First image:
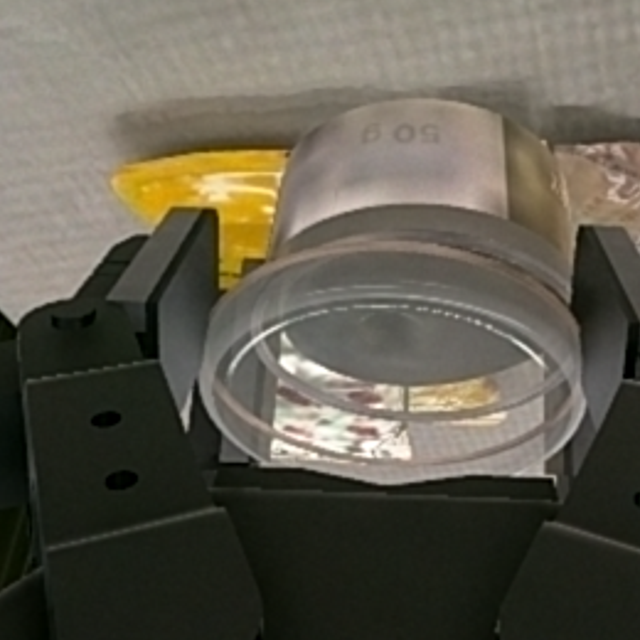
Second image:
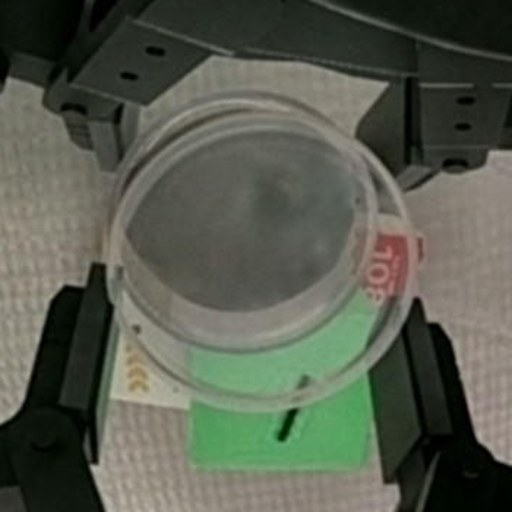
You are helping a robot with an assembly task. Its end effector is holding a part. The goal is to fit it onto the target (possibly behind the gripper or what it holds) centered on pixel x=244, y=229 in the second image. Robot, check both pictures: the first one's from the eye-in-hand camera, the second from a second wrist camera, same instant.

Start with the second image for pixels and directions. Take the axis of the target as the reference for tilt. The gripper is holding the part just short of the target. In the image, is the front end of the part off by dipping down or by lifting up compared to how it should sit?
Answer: up

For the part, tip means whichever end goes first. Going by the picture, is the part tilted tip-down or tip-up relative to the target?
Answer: tip-up

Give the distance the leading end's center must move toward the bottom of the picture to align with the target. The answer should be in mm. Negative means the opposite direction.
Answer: -6

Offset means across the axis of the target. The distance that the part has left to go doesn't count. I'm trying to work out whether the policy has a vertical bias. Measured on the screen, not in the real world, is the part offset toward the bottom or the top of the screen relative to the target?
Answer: Bottom

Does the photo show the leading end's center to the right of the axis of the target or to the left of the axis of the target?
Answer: right

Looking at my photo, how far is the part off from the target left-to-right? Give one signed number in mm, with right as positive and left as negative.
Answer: +3 mm

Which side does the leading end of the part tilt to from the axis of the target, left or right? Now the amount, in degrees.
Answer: 1° left
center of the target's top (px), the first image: (419, 343)
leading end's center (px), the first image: (394, 364)
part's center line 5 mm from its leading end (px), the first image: (393, 391)
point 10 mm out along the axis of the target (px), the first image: (418, 395)
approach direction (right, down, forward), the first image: [0.01, -0.69, 0.72]
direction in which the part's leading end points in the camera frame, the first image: [0.03, -0.66, 0.75]
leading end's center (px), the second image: (263, 265)
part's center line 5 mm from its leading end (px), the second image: (266, 273)
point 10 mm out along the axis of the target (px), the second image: (247, 240)
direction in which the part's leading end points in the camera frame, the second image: [-0.12, -0.15, 0.98]
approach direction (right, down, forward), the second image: [-0.10, -0.11, 0.99]
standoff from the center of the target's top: 7 mm
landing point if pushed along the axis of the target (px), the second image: (259, 255)
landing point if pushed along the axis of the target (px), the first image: (396, 325)

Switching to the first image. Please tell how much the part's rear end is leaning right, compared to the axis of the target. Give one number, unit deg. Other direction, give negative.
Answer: -1

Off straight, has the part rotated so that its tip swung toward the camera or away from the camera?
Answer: Away from the camera
